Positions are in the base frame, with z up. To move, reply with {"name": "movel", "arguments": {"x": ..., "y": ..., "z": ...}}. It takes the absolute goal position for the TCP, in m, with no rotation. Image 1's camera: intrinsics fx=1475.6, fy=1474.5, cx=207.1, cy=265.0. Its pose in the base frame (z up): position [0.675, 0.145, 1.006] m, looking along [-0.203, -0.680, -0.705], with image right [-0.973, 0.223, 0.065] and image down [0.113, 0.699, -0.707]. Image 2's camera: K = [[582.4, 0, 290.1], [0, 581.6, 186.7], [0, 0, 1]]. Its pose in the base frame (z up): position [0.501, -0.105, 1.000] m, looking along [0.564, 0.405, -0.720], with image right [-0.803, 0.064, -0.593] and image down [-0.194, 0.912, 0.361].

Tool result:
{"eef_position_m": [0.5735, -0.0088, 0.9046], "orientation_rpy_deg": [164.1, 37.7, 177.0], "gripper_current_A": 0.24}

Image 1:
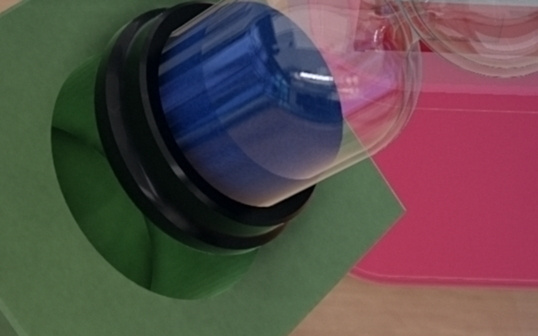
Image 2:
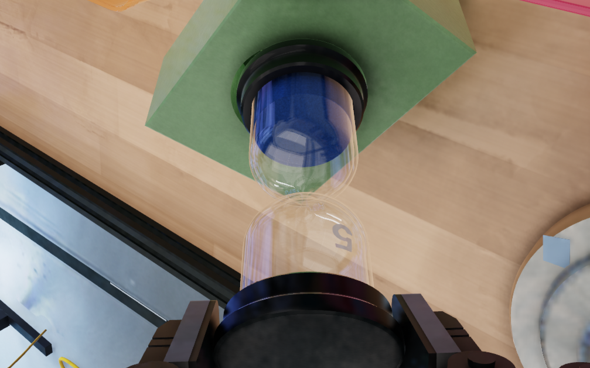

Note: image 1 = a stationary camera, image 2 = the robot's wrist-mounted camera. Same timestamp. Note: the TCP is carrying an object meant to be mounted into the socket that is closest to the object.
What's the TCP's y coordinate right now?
-0.0088
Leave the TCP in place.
{"name": "movel", "arguments": {"x": 0.5735, "y": -0.0088, "z": 0.9046}}
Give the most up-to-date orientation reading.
[164.1, 37.7, 177.0]
